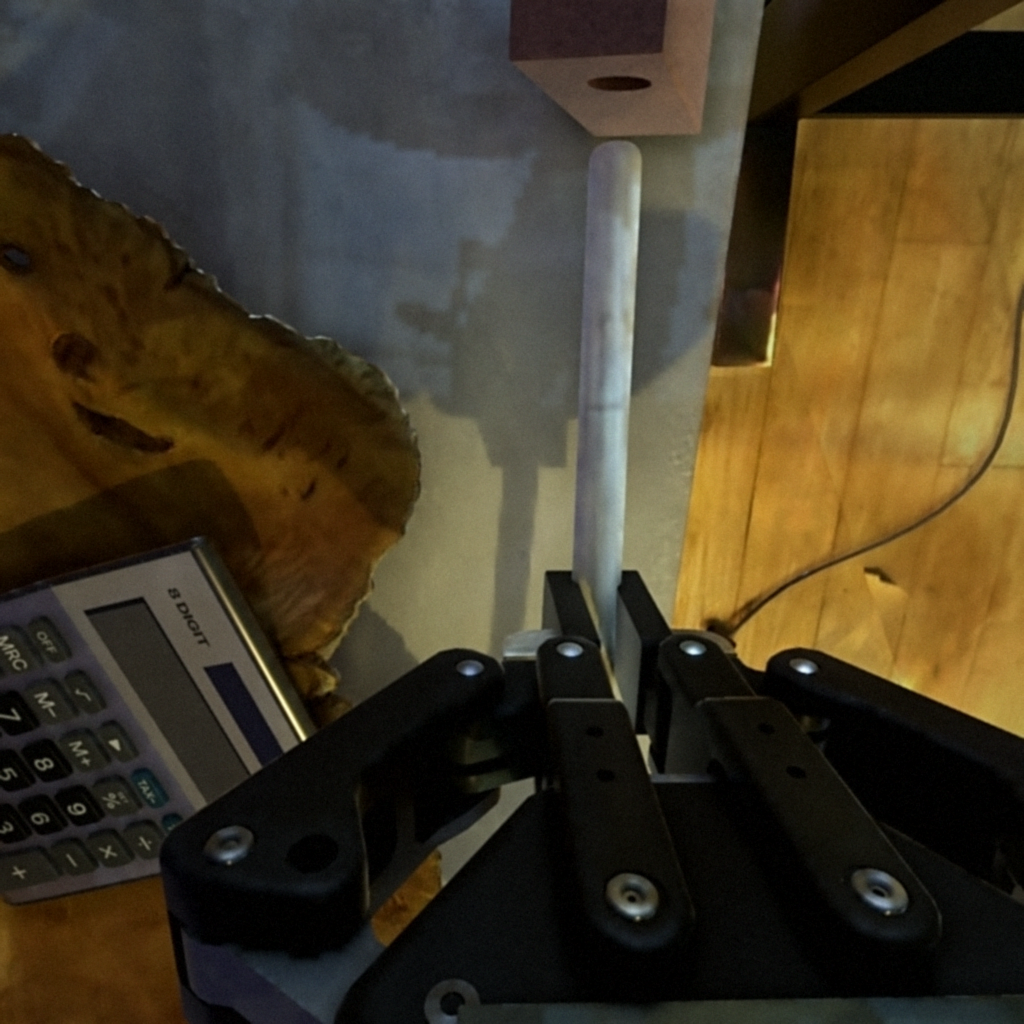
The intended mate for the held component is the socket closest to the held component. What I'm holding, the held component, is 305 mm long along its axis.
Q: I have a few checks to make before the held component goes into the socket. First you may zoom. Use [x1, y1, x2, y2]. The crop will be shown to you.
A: [460, 40, 720, 300]
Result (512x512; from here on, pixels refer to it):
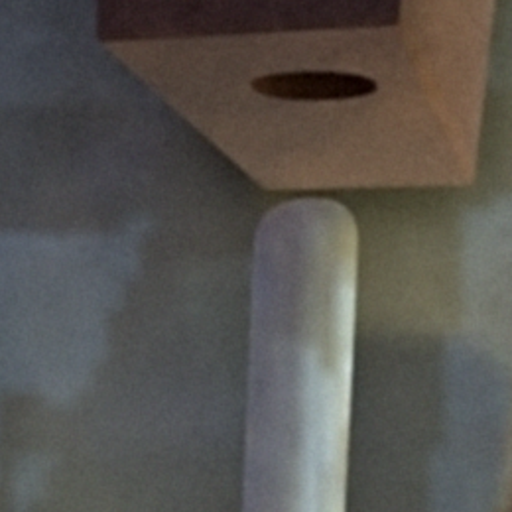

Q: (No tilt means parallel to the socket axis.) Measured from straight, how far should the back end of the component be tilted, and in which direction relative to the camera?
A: 9°, away from the camera
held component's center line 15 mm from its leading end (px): (302,348)

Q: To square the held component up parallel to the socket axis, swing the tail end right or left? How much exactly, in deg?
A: left, 3°
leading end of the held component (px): (307,202)
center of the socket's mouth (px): (313,86)
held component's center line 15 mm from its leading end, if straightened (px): (295,352)
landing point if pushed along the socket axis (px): (316,92)
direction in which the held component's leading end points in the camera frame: [0.02, -0.99, -0.15]
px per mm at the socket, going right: 9.6

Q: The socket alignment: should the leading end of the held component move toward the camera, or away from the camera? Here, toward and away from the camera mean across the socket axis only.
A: toward

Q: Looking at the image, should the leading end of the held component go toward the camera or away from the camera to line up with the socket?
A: toward
